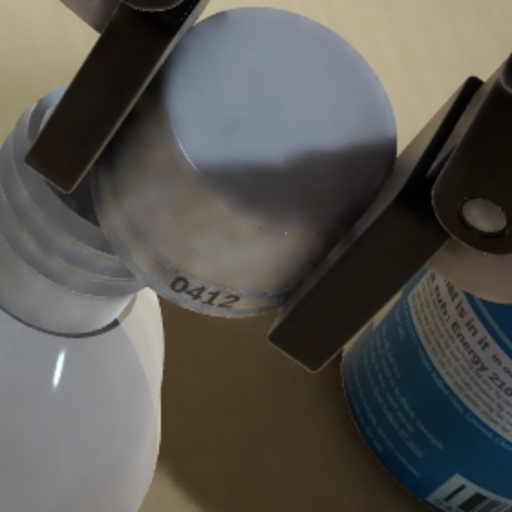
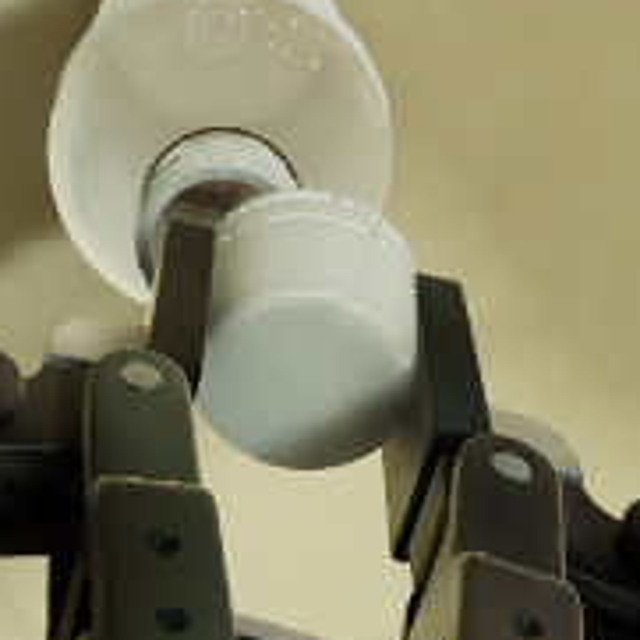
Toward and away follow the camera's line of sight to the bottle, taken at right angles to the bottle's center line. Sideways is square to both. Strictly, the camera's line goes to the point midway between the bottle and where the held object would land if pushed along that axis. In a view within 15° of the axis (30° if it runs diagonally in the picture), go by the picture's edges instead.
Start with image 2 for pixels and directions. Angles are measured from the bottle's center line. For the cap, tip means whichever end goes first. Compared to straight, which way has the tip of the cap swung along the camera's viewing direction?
Toward the camera
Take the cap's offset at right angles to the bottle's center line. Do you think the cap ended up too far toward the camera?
No
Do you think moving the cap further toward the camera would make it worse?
No
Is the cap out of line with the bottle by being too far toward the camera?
No
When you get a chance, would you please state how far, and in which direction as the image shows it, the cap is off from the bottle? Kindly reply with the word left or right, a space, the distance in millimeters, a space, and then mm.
right 11.7 mm
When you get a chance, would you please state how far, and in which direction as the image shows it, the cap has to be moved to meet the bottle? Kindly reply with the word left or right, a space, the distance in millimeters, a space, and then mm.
left 11.7 mm
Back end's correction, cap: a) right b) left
a
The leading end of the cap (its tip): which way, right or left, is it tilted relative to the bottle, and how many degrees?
Right, 6°
